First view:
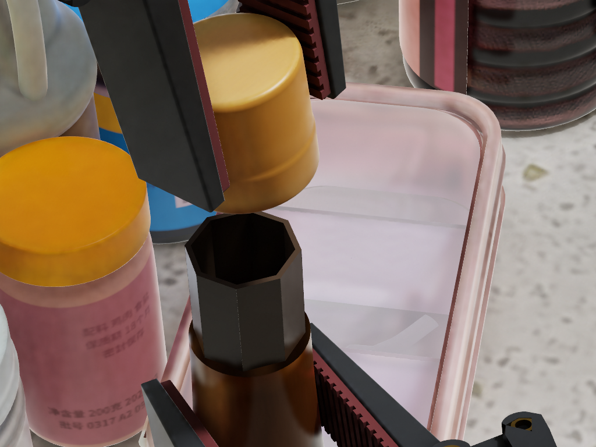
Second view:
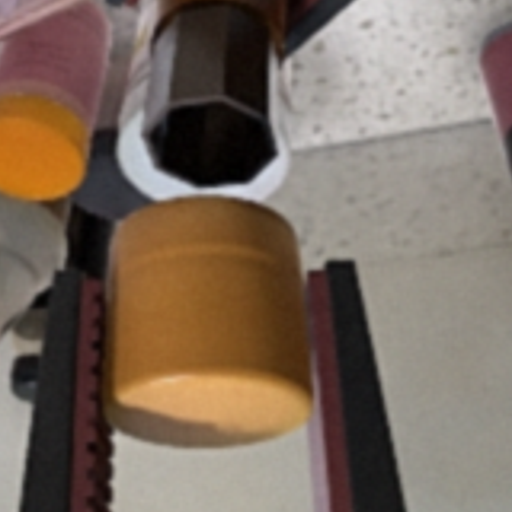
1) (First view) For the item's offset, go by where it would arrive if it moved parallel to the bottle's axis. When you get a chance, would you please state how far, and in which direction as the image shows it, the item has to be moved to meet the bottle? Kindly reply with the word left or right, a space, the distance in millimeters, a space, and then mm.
left 3.1 mm
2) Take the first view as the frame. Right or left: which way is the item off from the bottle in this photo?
It's off to the right.
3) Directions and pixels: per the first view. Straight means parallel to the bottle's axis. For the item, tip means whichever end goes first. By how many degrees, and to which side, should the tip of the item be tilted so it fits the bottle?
6° to the left
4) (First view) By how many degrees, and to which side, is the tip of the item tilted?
6° to the right
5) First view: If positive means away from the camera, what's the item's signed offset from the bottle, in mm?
-3.9 mm
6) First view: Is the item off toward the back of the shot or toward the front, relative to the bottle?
Toward the front
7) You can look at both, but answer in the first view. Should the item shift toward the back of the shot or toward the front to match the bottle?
Toward the back
